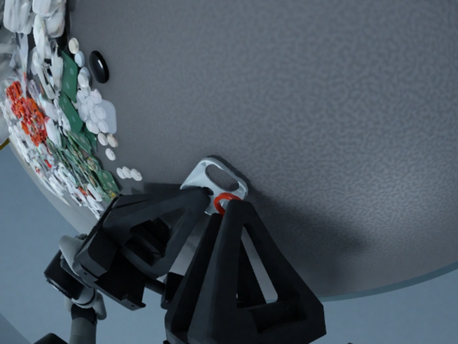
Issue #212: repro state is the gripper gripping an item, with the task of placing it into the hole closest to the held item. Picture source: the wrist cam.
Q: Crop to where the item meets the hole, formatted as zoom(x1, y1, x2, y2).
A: zoom(150, 130, 360, 340)
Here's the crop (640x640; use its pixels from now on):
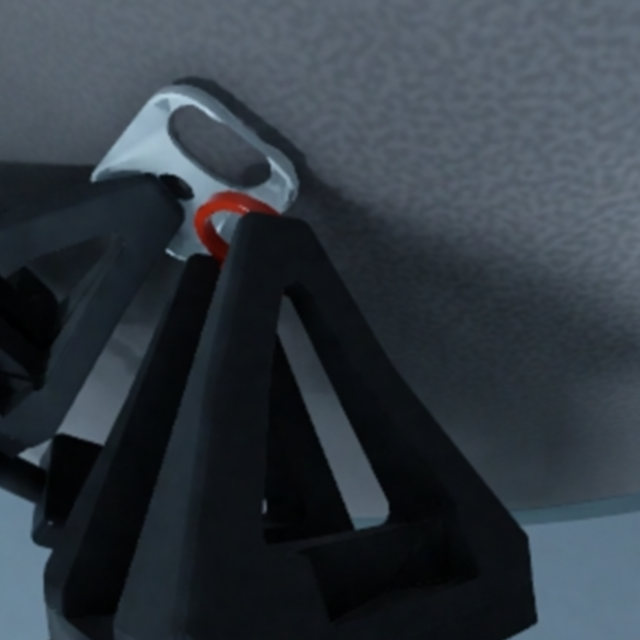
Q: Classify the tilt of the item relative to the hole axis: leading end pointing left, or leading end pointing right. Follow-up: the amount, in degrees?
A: Right, 3 deg
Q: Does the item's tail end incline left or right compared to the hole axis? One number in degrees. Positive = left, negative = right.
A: 3
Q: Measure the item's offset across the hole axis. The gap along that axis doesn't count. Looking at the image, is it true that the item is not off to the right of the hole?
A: No
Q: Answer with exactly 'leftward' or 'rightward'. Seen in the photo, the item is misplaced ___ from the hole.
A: rightward
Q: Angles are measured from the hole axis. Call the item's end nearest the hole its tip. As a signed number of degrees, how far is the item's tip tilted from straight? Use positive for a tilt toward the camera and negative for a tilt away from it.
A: -2°
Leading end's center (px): (260, 239)
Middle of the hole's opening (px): (182, 189)
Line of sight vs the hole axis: 55 deg
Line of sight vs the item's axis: 54 deg
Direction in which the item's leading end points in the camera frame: [0.42, -0.58, 0.69]
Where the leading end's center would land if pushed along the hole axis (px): (270, 218)
